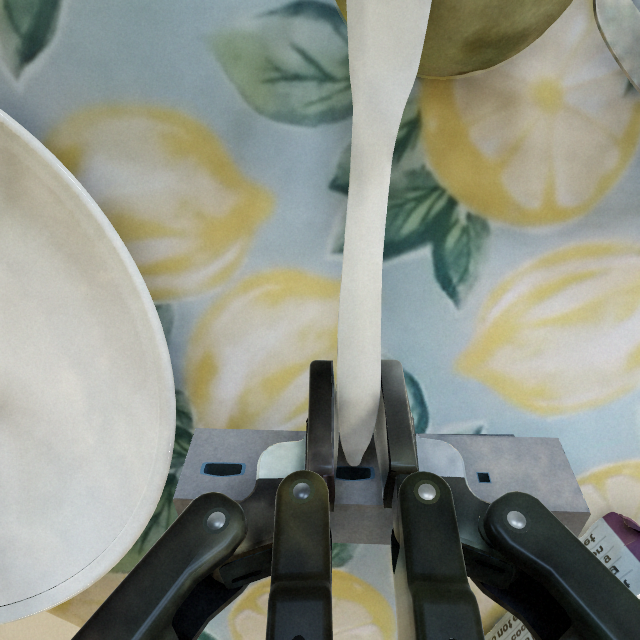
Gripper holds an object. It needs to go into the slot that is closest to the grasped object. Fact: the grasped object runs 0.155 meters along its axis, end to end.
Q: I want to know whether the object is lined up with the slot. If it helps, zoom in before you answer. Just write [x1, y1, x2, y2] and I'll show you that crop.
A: [280, 380, 400, 500]
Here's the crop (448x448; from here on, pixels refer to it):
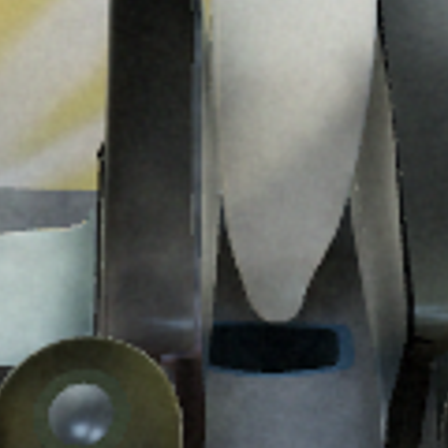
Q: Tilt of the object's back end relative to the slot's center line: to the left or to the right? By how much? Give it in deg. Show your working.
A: Leading end at x=275, y=309
30 mm back along its center line: x=292, y=26
If it were straight, that would be at x=286, y=52
The difference has a component of 5.5 px to the right
At about 13.81 px/mm, that's 5.5 / 13.81 = 0.4 mm
Its back end leans asin(0.4 / 30) = 1° that way, so its leading end points to the left
Answer: right, 1°
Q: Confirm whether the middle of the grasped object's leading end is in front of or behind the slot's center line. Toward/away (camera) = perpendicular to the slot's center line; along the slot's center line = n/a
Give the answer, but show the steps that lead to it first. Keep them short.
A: Leading end at x=275, y=309, slot at x=267, y=349
Gap along the axis ≈ 1.9 mm
Pushed straight in, it lands at x=274, y=323
Its miss has a component of 26.3 px away from the viewer
Scale that way ≈ 10.34 px/mm
Offset = 26.3 / 10.34 = 2.5 mm
Answer: behind
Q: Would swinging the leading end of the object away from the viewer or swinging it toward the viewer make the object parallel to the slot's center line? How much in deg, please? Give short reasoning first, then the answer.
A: If it were straight, the object would be seen about 36° from end-on
It's seen about 42° from end-on
Its back end leans 42 - 36 = 6° away from the viewer, so its leading end points toward the viewer
Answer: away, 6°
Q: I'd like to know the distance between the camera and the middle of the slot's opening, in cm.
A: 15.6 cm
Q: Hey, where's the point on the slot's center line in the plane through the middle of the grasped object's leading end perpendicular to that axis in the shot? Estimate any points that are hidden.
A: x=268, y=335
